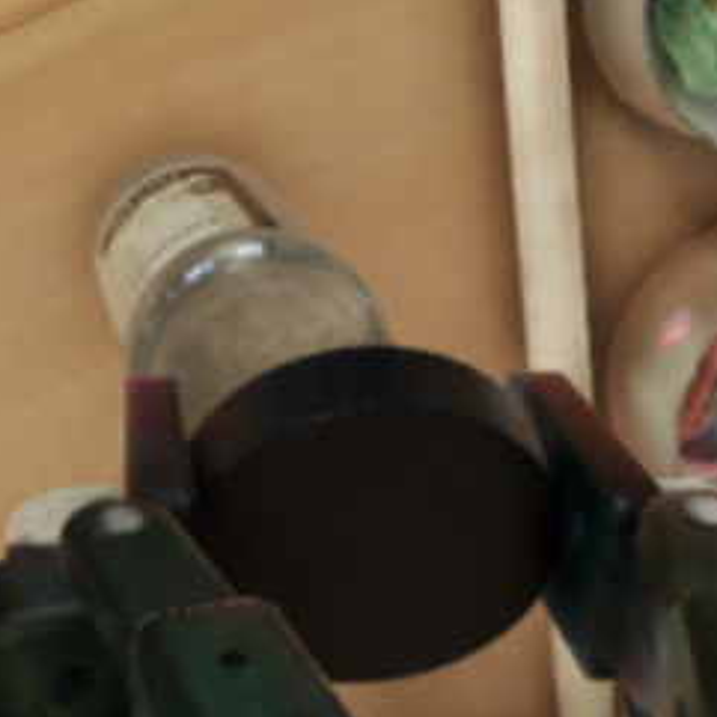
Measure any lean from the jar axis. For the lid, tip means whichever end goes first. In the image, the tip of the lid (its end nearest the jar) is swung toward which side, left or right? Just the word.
right
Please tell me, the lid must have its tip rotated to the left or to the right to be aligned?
To the left.
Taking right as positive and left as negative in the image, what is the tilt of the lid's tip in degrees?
5.5°
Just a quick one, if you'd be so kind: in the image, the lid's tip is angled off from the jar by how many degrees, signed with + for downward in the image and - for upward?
-17.2°
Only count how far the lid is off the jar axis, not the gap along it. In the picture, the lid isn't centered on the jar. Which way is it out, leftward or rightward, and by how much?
Rightward, 1.8 mm
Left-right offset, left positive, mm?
-1.8 mm
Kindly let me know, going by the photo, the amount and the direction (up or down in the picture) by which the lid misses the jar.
Up, 0.7 mm
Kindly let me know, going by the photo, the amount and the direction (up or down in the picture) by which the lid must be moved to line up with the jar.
Down, 0.7 mm
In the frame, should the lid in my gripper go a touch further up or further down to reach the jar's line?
down
